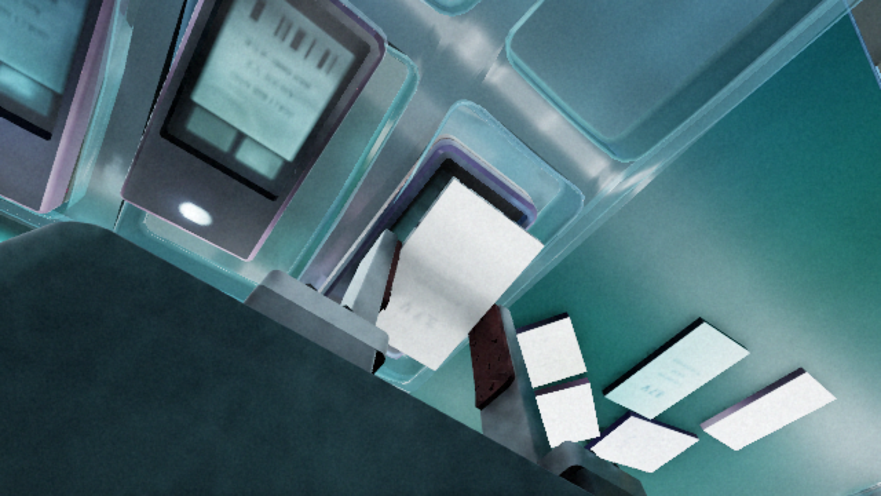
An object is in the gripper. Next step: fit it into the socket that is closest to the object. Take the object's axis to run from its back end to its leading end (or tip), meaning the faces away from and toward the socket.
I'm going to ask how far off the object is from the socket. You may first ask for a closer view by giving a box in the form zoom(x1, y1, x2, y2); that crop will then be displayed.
zoom(270, 50, 610, 390)
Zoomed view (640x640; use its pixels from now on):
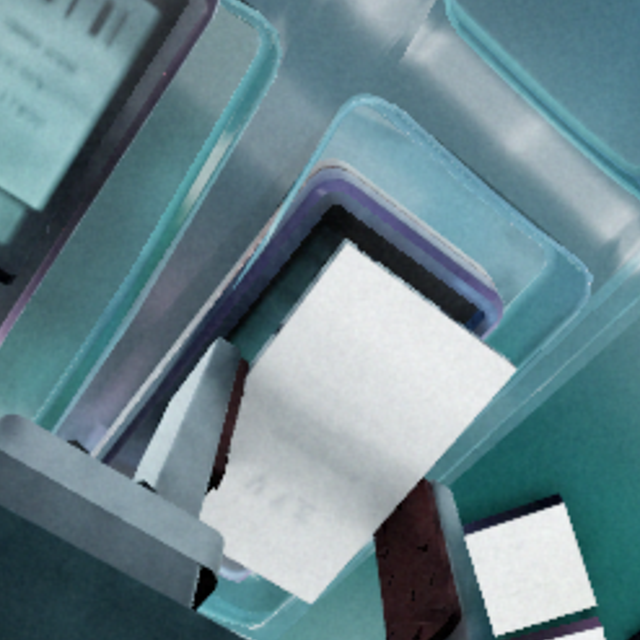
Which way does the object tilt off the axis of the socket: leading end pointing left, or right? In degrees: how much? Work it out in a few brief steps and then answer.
Leading end at (326, 430)
10 mm back along its center line: (329, 453)
If it were straight, that would be at (329, 462)
The difference has a component of 1.0 px right
At about 5.24 px/mm, that's 1.0 / 5.24 = 0.2 mm
Its back end leans asin(0.2 / 10) = 1° that way, so its leading end points left
=> Left, 1°
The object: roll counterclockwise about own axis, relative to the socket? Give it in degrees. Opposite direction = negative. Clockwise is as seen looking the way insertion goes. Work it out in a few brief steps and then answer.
Across its leading end, its midline runs from (241, 375) to (404, 482)
Matched to the socket, that would run from (241, 374) to (404, 483)
So it's rolled about 0°
=> 0
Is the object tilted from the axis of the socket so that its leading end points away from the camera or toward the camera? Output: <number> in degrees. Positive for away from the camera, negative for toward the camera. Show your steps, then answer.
If it were straight, the object would be seen about 37° from end-on
It's seen about 26° from end-on
Its back end leans 37 - 26 = 11° toward the camera, so its leading end points away from the camera
=> 11
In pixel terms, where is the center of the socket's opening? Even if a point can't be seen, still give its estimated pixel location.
(315, 373)
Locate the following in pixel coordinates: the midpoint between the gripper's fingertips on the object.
(314, 449)
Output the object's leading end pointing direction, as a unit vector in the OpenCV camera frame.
[-0.06, -0.36, 0.93]
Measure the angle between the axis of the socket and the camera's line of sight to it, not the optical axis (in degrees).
33°
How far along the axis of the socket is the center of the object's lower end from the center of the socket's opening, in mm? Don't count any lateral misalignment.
21.6 mm
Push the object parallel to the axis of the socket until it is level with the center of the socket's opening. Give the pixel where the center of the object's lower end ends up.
(320, 373)
